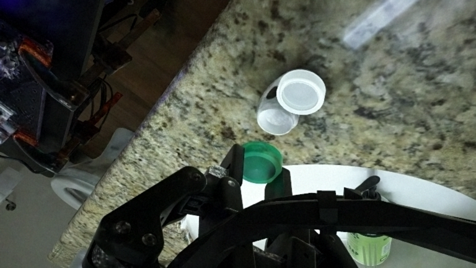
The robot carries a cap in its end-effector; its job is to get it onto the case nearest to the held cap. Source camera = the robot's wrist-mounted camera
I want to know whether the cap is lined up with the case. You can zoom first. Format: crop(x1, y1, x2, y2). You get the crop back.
crop(200, 60, 320, 180)
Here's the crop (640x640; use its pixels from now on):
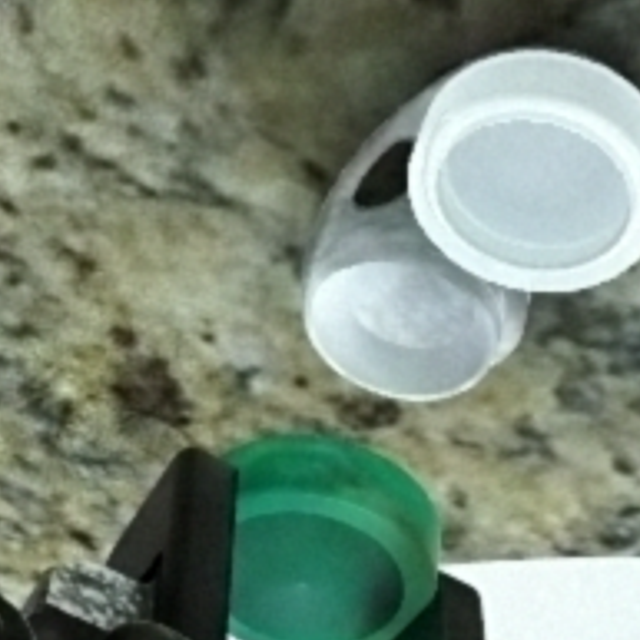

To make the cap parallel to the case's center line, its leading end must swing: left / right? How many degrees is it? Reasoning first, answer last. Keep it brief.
Leading end at (313, 525)
10 mm back along its center line: (302, 587)
If it were straight, that would be at (291, 588)
The difference has a component of 9.9 px right
At about 8.56 px/mm, that's 9.9 / 8.56 = 1.2 mm
Its tail end leans asin(1.2 / 10) = 7° that way, so its leading end points left
So: 7° right

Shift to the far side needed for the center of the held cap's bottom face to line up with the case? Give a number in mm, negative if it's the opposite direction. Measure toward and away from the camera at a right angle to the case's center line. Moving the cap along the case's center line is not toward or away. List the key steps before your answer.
Leading end at (313, 525), case at (398, 331)
Gap along the axis ≈ 37.4 mm
Pushed straight on, it lands at (385, 317)
Its miss has a component of 8.4 px to the near side
Scale that way ≈ 5.23 px/mm
Offset = 8.4 / 5.23 = 1.6 mm
So: 1.6

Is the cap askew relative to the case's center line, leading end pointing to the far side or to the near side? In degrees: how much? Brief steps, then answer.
If it were straight, the cap would be seen about 52° from end-on
It's seen about 47° from end-on
Its tail end leans 52 - 47 = 5° to the near side, so its leading end points to the far side
So: 5° to the far side
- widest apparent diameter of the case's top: 197 px
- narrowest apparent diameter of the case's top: 139 px
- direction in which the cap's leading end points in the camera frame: [0.17, -0.67, 0.72]
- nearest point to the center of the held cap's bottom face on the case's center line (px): (328, 538)
